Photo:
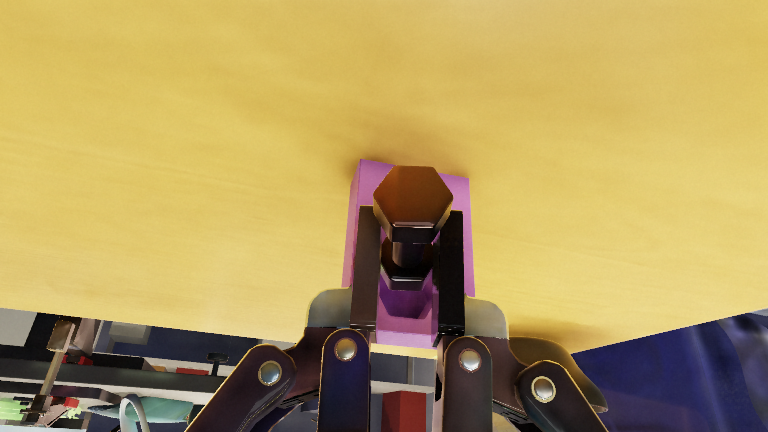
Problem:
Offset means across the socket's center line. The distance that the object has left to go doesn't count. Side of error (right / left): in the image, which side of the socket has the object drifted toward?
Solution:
Left
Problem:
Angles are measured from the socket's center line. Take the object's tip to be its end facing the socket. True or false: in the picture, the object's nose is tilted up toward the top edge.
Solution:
False
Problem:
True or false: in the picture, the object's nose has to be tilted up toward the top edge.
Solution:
True
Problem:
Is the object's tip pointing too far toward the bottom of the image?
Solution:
Yes
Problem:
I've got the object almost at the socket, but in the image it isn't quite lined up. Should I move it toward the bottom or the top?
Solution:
bottom
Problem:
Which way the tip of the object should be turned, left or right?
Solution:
It should be turned to the left.
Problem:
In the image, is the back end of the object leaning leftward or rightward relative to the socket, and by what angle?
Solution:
Leftward, 14°
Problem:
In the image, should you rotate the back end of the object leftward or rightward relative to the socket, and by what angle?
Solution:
Rightward, 14°
